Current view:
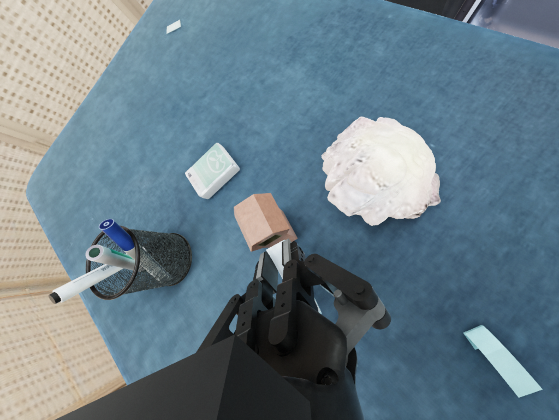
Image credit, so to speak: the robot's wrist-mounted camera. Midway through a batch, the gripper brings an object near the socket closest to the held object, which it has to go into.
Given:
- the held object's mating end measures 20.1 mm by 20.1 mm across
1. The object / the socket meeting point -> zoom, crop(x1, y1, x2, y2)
crop(220, 190, 320, 290)
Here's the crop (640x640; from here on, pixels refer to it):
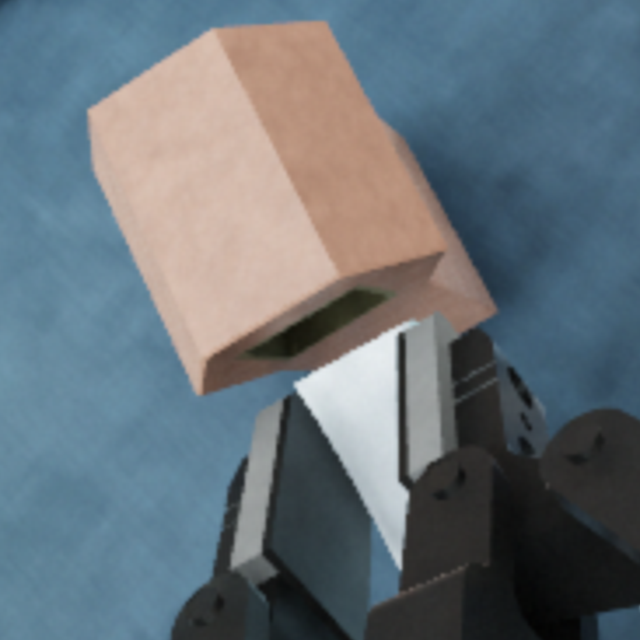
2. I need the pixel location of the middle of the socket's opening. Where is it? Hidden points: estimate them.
x=321, y=324
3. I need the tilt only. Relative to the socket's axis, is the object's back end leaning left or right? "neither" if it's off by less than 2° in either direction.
neither
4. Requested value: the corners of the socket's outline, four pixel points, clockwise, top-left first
x=242, y=355, x=353, y=288, x=394, y=296, x=291, y=357
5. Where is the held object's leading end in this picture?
x=360, y=347
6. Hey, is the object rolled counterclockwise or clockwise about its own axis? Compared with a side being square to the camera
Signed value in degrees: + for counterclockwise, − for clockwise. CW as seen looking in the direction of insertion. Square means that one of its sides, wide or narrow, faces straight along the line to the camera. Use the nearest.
10
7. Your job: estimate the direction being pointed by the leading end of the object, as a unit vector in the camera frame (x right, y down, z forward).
[-0.44, -0.85, 0.29]
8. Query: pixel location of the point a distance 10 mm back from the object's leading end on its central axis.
x=388, y=404
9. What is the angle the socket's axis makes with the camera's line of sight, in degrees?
78°
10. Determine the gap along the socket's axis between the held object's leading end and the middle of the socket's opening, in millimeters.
6.5 mm
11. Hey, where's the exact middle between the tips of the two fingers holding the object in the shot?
x=384, y=431
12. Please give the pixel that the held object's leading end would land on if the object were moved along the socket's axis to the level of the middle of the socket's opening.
x=342, y=311
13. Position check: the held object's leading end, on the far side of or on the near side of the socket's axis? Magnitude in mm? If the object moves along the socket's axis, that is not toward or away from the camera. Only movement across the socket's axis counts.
Can't tell exactly from this view: somewhere between 9.0 mm to the near side and 3.0 mm to the far side. I'd look again from closer, or from another side.
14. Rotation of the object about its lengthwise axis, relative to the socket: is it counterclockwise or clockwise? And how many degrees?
Clockwise, 7°
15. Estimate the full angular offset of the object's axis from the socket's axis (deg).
1°
